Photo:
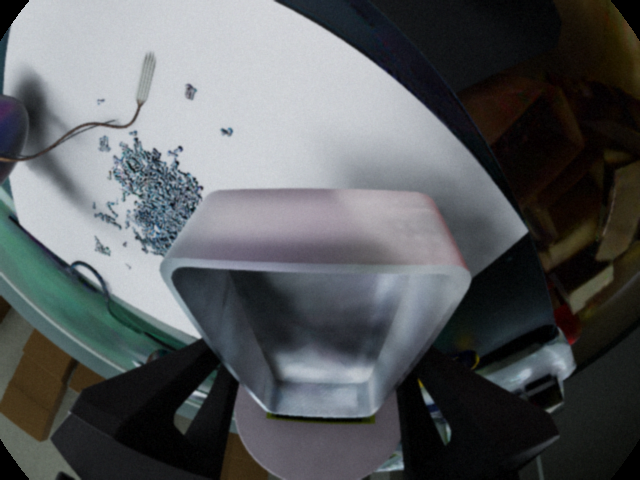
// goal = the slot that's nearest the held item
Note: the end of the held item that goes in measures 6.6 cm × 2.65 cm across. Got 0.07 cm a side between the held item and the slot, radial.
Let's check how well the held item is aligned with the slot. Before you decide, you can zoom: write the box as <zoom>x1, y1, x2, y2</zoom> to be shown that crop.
<zoom>110, 130, 460, 480</zoom>
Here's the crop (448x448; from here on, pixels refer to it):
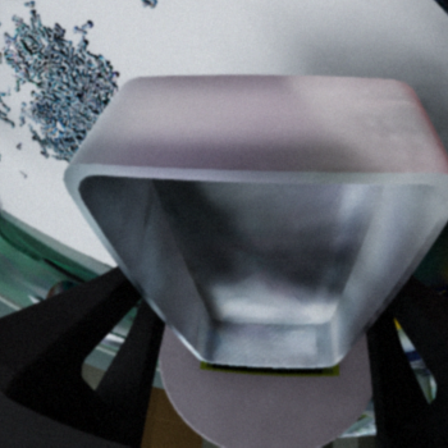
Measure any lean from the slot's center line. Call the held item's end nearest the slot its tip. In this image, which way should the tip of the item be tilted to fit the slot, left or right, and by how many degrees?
Left, 3 degrees
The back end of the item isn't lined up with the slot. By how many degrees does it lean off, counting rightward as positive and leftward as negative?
-3°
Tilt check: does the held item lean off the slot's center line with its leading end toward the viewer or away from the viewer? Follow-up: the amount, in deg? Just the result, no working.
Away, 2°
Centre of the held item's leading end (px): (268, 343)
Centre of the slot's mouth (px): (271, 349)
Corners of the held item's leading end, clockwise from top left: (213, 317), (326, 321), (328, 367), (207, 362)
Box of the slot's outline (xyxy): [206, 321, 333, 373]
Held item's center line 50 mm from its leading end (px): (267, 311)
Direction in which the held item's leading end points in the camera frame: [0.01, 0.76, 0.65]
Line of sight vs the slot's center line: 16°
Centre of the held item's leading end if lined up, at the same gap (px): (272, 343)
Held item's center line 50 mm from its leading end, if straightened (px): (276, 308)
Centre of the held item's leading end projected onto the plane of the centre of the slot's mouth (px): (267, 349)
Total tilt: 4°
